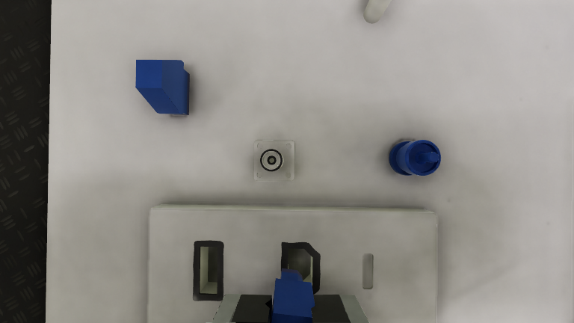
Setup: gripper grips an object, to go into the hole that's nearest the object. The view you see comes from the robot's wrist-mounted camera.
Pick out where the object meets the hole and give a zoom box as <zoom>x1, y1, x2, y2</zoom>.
<zoom>240, 193, 370, 323</zoom>
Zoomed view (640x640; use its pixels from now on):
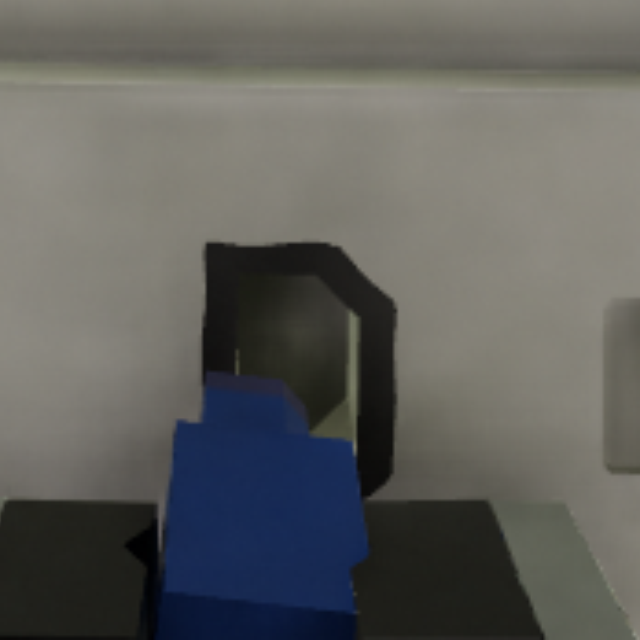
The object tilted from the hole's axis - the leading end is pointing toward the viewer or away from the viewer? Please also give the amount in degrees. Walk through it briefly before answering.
Leading end at [244, 478]
10 mm back along its center line: [245, 571]
If it were straight, that would be at [243, 551]
The difference has a component of 20.2 px away from the viewer
At about 14.75 px/mm, that's 20.2 / 14.75 = 1.4 mm
Its back end leans asin(1.4 / 10) = 8° that way, so its leading end points toward the viewer
Answer: 8 degrees toward
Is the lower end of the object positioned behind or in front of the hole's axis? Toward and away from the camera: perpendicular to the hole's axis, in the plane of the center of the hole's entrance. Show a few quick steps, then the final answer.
Leading end at [244, 478], hole at [297, 387]
Gap along the axis ≈ 6.9 mm
Pushed straight in, it lands at [245, 435]
Its miss has a component of 46.9 px away from the viewer
Scale that way ≈ 12.3 px/mm
Offset = 46.9 / 12.3 = 3.8 mm
Answer: Behind
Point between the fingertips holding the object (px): [246, 596]
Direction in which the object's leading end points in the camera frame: [0.00, -0.13, 0.99]
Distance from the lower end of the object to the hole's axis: 5.8 mm
